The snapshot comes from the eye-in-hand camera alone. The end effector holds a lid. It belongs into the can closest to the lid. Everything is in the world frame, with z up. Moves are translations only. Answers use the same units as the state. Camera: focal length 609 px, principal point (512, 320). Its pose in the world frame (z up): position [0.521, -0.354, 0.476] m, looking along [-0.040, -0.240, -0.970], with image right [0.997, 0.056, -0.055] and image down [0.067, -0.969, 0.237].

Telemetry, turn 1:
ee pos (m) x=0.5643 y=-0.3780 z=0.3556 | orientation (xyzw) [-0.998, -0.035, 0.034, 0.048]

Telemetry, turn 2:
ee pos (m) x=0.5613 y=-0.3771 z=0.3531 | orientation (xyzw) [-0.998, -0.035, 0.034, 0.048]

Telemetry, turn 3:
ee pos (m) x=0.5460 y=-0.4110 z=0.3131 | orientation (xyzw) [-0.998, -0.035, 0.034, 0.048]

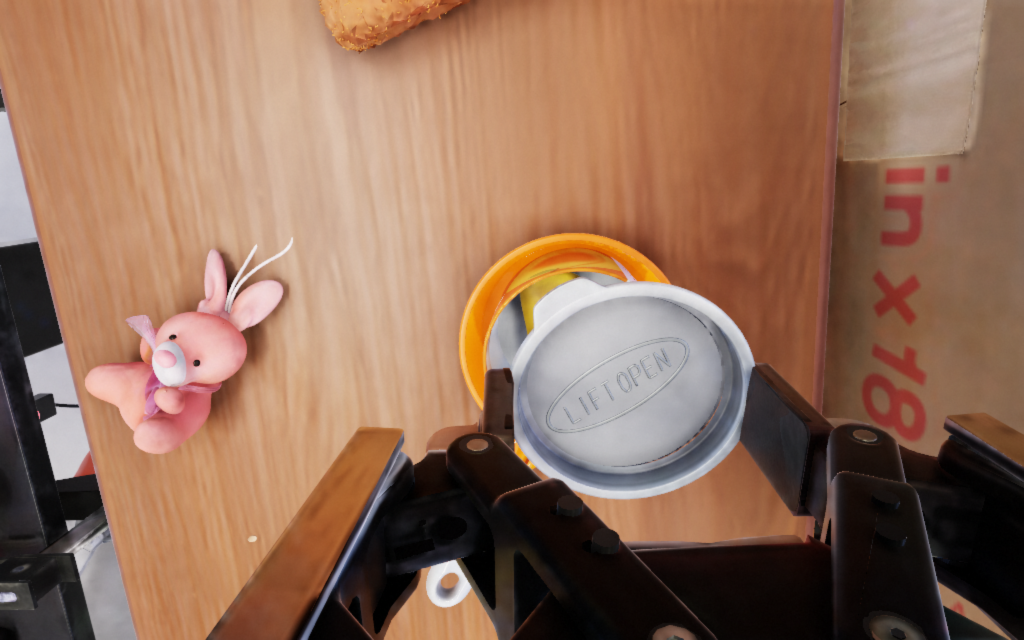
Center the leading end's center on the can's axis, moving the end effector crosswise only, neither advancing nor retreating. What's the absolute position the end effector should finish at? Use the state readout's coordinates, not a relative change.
x=0.5351 y=-0.4161 z=0.3131
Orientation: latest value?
[-0.998, -0.035, 0.034, 0.048]
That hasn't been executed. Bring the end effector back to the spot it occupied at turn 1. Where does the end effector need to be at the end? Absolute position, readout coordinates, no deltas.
x=0.5643 y=-0.3780 z=0.3556
